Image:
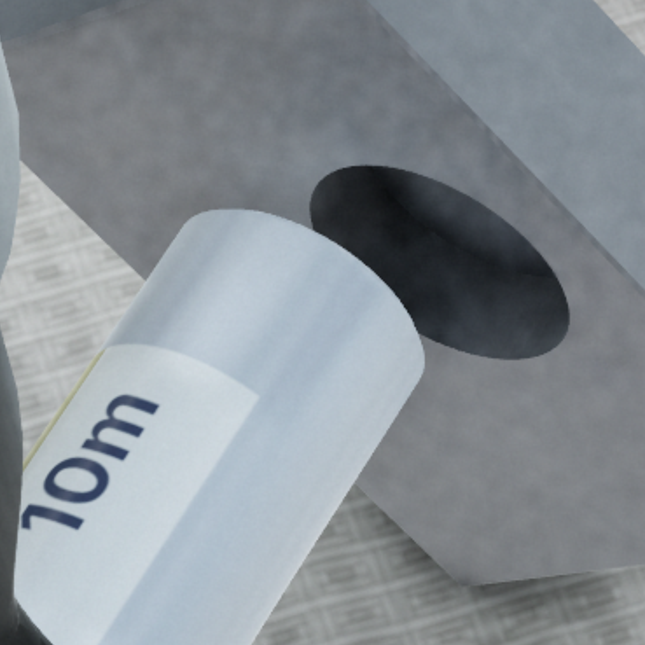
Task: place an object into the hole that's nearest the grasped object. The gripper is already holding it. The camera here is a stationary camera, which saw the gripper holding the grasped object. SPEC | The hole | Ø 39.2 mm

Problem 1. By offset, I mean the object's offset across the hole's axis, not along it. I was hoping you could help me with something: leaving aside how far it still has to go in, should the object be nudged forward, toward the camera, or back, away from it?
forward

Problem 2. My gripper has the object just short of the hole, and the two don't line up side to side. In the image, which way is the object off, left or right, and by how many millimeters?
Left, 13.1 mm
